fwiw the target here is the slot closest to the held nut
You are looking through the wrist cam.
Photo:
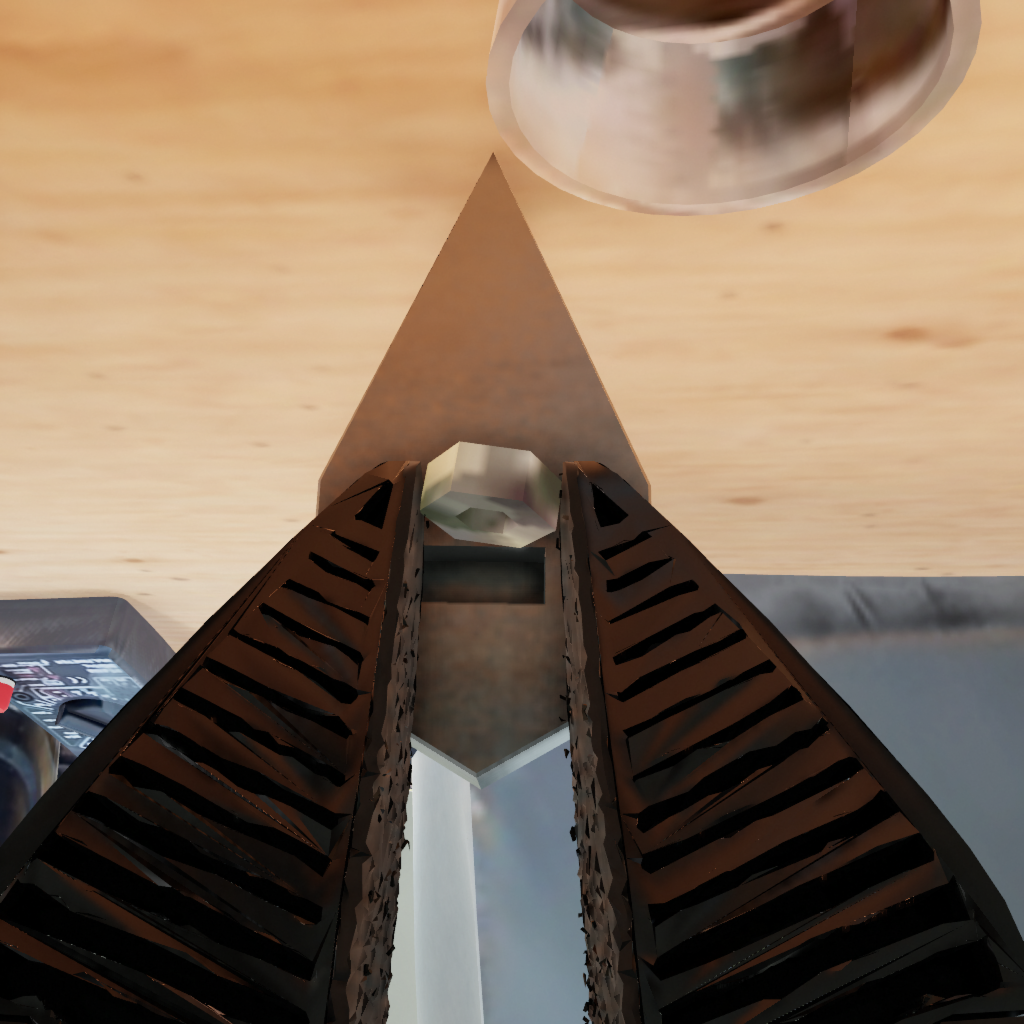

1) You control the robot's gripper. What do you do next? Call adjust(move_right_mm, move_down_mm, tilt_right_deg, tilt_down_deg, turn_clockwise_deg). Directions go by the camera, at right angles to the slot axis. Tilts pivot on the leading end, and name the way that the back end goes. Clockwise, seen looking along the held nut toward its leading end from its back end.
adjust(-1.6, -0.2, -1, 6, -7)

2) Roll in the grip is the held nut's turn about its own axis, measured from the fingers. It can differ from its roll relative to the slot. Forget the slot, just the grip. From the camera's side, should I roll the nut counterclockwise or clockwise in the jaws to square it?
counterclockwise

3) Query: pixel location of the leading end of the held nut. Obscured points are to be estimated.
[491, 520]

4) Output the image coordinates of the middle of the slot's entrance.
[481, 574]

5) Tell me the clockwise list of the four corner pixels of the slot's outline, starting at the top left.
[419, 545], [545, 547], [544, 604], [417, 602]

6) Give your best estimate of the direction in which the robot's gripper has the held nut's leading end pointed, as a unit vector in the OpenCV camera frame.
[-0.01, 0.40, 0.92]

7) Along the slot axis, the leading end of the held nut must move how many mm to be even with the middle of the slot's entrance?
Unclear when looking along the axis: about 16 to 30 mm. A look from the side would help.

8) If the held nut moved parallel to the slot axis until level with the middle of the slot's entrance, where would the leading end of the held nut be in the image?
[495, 575]
